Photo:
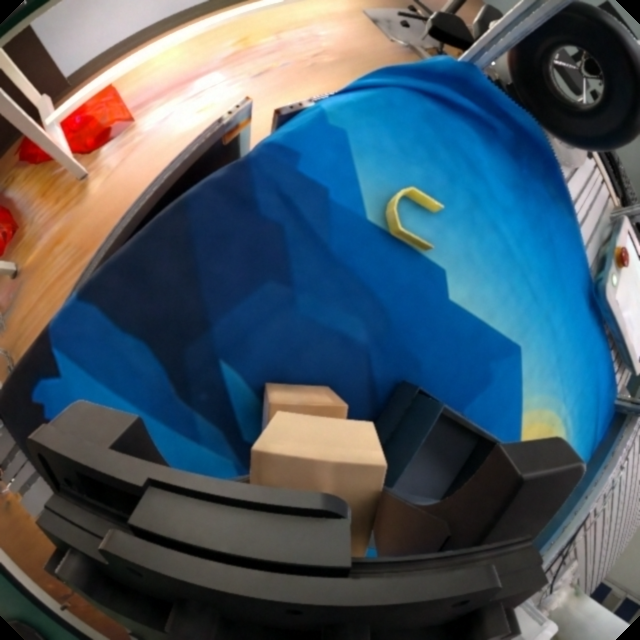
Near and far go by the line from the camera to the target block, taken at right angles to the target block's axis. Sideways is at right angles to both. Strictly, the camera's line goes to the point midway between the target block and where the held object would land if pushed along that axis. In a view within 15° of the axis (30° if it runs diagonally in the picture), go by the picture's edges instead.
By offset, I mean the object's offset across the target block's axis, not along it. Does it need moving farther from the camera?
Yes.
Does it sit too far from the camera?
No.
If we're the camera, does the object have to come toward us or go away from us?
away from us
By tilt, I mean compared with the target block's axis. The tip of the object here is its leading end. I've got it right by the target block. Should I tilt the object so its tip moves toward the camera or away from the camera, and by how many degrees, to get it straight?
Tip toward the camera, 8.5°
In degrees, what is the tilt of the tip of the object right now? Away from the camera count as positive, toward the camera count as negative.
+8.5°
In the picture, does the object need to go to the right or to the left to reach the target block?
It needs to go to the left.
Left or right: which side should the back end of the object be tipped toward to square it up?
Right
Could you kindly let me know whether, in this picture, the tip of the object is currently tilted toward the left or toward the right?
The tip is tilted toward the right.
